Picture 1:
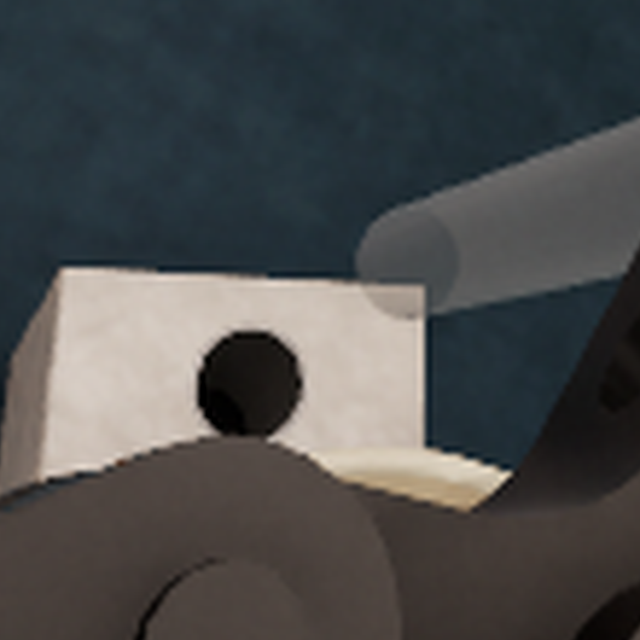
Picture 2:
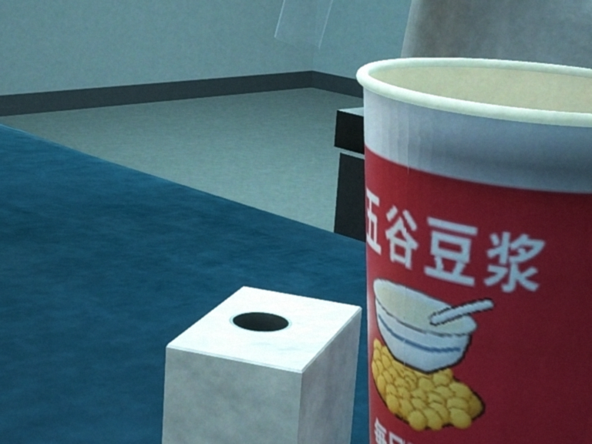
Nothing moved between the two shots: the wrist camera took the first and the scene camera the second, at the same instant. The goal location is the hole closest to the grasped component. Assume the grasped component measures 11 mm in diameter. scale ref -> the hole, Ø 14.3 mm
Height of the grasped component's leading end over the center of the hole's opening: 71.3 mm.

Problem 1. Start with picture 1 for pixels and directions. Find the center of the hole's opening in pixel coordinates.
(249, 385)
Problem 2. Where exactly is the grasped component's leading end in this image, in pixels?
(408, 262)
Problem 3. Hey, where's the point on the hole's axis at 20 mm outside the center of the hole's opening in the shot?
(288, 345)
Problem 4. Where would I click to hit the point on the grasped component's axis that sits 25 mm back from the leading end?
(494, 237)
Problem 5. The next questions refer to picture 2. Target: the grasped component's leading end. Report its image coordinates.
(297, 42)
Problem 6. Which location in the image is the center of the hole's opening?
(260, 321)
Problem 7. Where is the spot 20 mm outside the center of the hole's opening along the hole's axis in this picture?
(265, 246)
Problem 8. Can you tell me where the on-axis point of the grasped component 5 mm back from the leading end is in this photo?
(302, 21)
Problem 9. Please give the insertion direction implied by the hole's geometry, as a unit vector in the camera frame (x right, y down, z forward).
[-0.07, 0.96, 0.26]
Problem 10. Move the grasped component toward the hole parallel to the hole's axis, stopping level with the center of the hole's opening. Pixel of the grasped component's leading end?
(277, 325)
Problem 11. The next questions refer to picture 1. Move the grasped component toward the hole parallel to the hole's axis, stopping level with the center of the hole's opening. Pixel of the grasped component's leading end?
(243, 422)
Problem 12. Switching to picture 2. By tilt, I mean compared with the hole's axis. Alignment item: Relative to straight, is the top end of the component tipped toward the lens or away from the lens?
The top end is tipped 2° toward the lens.
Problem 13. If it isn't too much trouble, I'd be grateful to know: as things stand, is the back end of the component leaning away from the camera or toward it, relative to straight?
Toward
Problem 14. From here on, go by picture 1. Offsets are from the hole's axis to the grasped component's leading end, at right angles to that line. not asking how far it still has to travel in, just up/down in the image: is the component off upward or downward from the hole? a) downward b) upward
a
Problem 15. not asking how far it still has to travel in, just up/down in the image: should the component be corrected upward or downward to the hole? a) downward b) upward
b
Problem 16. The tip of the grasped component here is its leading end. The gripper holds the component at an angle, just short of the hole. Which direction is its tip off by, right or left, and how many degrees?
Left, 2 degrees
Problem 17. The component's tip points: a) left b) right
a
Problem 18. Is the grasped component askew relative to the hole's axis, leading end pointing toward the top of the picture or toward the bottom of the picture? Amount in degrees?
11° up
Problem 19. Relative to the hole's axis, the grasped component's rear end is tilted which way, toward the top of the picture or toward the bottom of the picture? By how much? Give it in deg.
11° down
